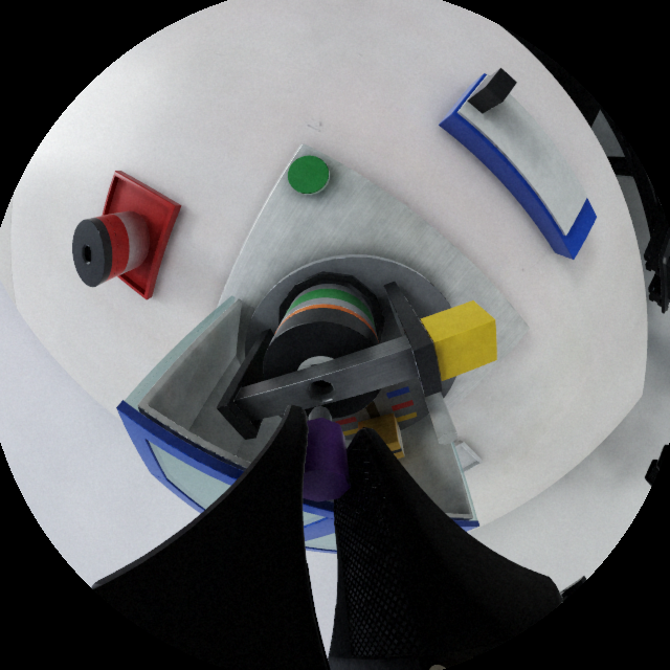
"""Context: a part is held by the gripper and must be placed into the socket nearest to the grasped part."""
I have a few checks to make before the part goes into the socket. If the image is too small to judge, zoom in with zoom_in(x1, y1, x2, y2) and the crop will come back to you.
zoom_in(250, 360, 380, 490)
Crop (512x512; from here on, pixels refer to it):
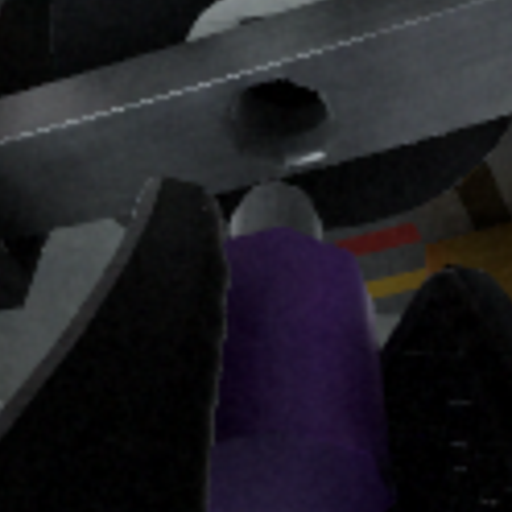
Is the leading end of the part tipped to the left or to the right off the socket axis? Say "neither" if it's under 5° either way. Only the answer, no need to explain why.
neither
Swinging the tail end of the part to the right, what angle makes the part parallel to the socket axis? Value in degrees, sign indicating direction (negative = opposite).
-3.9
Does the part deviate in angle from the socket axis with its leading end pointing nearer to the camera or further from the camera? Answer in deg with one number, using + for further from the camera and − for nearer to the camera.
+9.7
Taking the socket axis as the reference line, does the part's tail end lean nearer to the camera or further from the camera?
nearer
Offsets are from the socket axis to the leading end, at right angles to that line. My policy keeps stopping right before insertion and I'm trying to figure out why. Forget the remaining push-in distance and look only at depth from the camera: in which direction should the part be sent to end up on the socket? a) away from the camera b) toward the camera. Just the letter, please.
b
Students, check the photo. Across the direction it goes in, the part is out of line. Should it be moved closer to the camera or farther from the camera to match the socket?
Closer
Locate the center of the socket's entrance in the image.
(280, 124)
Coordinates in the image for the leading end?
(276, 203)
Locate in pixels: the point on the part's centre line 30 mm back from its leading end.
(274, 438)
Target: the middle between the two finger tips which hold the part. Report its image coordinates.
(278, 329)
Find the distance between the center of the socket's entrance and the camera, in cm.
9.4 cm
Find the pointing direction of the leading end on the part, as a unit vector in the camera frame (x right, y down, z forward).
[-0.04, -0.33, 0.94]
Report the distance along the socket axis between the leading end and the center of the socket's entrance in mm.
4 mm
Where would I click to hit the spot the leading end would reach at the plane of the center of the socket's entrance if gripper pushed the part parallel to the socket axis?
(279, 176)
